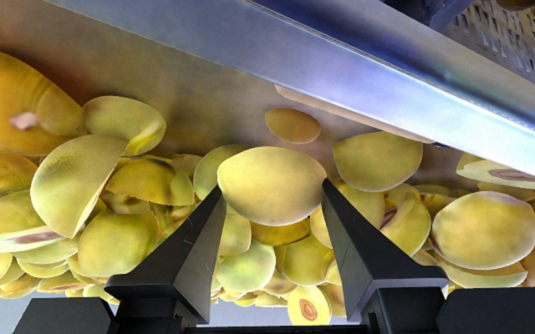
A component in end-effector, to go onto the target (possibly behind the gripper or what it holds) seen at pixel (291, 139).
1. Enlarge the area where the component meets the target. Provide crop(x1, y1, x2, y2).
crop(170, 60, 340, 230)
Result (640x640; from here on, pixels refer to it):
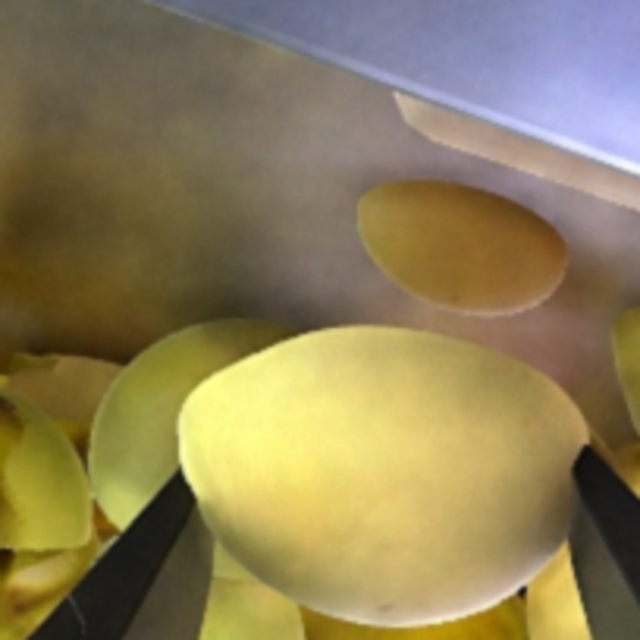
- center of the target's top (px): [458, 300]
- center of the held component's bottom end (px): [387, 447]
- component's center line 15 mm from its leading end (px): [391, 526]
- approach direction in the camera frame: [0.09, -0.92, 0.38]
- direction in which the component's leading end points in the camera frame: [-0.04, -0.82, 0.57]
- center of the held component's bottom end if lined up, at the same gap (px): [448, 444]
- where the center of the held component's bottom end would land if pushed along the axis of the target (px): [400, 305]
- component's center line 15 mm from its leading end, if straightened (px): [379, 534]
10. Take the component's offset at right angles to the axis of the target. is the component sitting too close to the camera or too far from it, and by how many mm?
too far from the camera, 3 mm
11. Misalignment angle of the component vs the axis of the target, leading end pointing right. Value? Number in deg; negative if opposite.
-7
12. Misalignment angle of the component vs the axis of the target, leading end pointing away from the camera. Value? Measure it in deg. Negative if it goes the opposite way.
13
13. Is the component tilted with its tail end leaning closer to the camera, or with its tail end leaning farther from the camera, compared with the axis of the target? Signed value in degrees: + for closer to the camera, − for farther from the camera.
13
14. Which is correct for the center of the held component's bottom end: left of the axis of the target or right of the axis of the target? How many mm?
10 mm left
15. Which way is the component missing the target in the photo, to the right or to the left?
It's missing it to the left.
